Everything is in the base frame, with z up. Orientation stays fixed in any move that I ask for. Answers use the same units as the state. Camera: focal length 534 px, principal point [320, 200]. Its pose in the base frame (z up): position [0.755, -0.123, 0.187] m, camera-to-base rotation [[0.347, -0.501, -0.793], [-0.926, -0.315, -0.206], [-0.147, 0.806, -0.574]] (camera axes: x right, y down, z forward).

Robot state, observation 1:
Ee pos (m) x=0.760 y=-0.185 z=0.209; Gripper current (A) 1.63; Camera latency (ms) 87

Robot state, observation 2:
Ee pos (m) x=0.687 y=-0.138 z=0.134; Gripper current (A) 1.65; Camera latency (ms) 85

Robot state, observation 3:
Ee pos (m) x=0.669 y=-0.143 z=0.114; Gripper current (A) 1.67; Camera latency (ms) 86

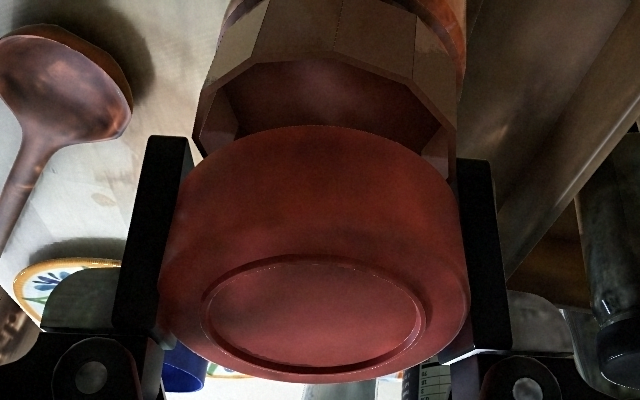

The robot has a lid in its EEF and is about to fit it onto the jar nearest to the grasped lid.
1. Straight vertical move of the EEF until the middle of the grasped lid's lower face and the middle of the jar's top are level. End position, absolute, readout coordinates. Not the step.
x=0.669 y=-0.143 z=0.106
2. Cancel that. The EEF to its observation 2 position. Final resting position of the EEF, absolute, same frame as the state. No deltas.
x=0.687 y=-0.138 z=0.134
